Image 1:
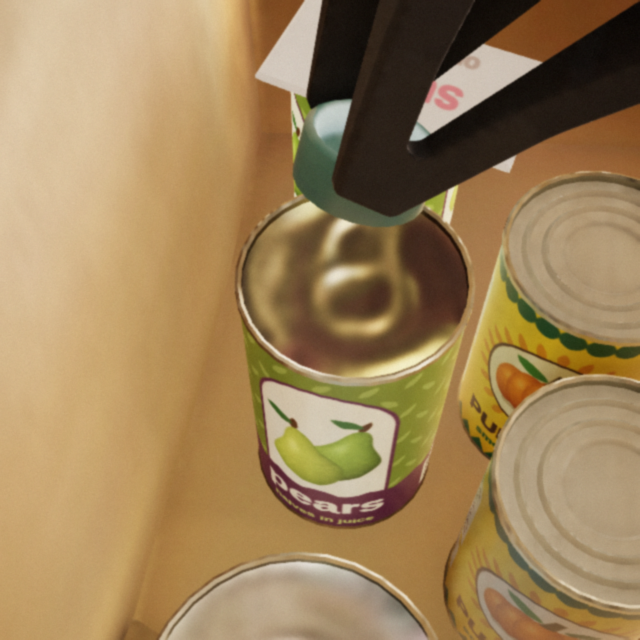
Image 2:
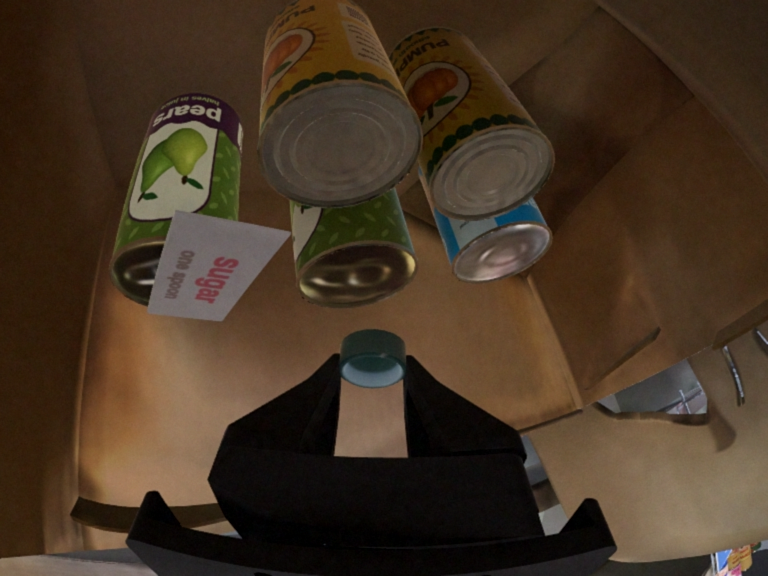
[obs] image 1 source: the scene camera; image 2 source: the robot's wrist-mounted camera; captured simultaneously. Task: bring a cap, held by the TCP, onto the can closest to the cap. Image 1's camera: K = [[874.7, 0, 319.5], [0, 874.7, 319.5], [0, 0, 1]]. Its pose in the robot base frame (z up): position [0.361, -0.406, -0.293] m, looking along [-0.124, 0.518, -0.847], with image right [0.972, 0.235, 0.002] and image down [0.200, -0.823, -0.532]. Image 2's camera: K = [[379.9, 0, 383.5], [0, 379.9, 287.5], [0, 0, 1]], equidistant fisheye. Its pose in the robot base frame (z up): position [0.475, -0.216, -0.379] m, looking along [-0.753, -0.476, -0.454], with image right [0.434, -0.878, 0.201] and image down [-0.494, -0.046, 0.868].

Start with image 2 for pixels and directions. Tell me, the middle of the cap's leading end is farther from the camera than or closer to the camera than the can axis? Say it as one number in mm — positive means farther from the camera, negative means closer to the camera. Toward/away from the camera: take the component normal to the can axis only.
0.4
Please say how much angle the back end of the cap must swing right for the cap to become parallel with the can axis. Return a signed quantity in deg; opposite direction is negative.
10.5
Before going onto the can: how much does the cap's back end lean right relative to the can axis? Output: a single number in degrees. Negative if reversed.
-10.5
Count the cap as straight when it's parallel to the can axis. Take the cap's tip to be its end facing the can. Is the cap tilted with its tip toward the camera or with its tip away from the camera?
It's tilted 17.0° with its tip away from the camera.
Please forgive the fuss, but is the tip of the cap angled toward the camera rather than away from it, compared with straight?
No
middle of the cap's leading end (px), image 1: (359, 183)
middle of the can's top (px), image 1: (354, 280)
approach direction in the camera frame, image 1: [0.00, 0.53, 0.85]
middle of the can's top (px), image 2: (357, 277)
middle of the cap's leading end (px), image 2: (373, 349)
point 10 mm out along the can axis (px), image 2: (361, 296)
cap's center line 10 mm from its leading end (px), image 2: (372, 369)
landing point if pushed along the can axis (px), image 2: (358, 277)
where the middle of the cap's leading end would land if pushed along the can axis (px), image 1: (353, 282)
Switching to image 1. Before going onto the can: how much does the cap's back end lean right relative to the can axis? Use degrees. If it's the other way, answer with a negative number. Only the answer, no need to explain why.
12.3
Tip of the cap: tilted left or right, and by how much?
Left by 12.3°
